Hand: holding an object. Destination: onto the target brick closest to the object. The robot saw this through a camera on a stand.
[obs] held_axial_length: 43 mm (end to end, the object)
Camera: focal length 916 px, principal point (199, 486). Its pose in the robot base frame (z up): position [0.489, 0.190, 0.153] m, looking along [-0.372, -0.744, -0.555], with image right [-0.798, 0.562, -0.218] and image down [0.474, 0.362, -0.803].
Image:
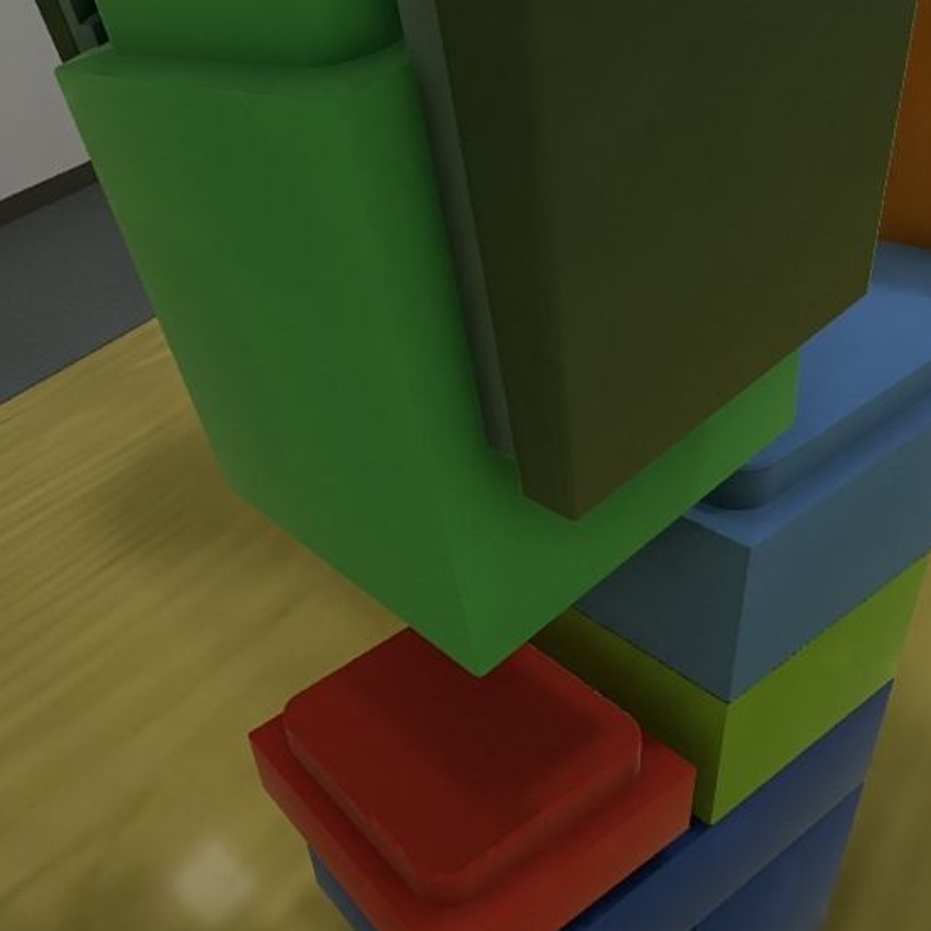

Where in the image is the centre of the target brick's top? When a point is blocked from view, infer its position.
(450, 719)
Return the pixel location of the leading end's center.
(480, 459)
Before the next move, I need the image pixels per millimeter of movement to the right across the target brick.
10.2
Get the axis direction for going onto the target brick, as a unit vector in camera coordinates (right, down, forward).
[0.22, 0.80, 0.56]
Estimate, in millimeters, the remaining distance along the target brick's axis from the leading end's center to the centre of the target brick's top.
30 mm
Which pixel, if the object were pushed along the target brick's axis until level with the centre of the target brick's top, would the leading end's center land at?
(494, 703)
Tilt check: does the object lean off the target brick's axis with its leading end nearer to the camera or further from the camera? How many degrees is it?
5° further
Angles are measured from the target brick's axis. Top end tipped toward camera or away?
toward
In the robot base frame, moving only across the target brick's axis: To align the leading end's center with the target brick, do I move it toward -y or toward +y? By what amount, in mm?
2 mm -y
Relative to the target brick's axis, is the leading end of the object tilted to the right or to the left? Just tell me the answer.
Right
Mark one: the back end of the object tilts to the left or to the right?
left
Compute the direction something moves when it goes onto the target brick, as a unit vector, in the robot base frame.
[0.00, 0.00, -1.00]
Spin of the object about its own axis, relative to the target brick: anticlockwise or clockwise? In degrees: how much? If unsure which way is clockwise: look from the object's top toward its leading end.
1° anticlockwise
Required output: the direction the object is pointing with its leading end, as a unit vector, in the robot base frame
[-0.13, 0.01, -0.99]
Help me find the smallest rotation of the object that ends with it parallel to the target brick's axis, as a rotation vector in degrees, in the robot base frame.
[-1, -8, 0]
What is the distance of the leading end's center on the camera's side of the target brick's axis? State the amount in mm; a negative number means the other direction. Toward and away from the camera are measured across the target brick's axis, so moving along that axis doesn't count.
-2
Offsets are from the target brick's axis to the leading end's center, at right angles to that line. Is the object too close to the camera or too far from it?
Too far
